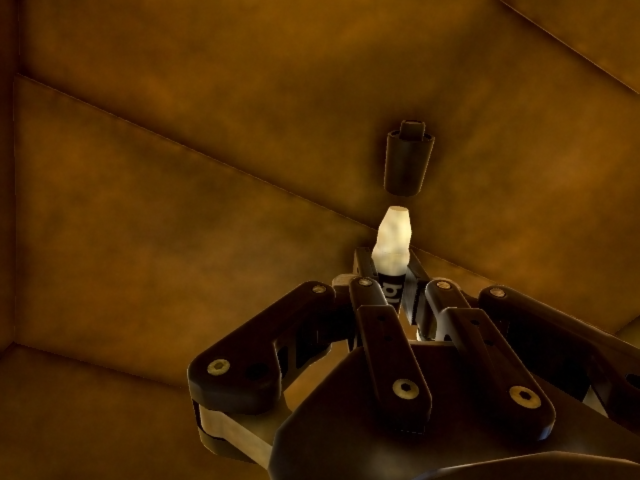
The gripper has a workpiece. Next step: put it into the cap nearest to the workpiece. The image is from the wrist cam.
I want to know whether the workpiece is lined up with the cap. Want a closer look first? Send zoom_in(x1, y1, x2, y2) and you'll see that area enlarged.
zoom_in(310, 140, 490, 320)
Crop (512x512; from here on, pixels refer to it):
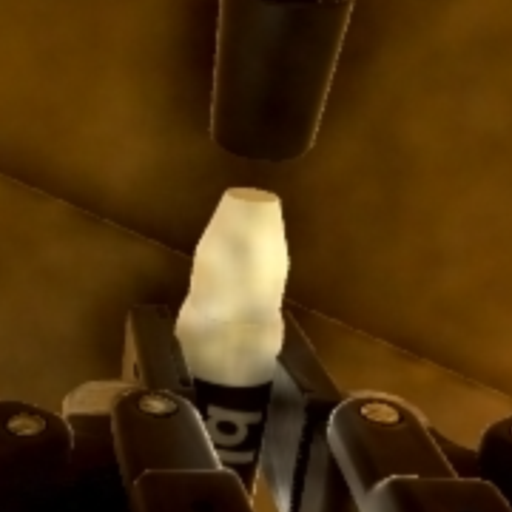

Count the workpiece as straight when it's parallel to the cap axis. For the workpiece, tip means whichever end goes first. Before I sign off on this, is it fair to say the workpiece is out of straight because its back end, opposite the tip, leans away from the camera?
No

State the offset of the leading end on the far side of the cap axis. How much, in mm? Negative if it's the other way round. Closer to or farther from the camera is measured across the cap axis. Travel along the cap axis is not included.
-3
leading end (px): (252, 195)
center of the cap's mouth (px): (260, 138)
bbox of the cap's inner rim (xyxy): [211, 119, 310, 159]
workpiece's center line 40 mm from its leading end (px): (213, 422)
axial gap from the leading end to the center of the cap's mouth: 8 mm
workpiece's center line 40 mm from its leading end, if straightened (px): (215, 398)
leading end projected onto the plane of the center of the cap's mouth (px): (260, 147)
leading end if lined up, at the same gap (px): (252, 185)
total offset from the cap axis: 3 mm
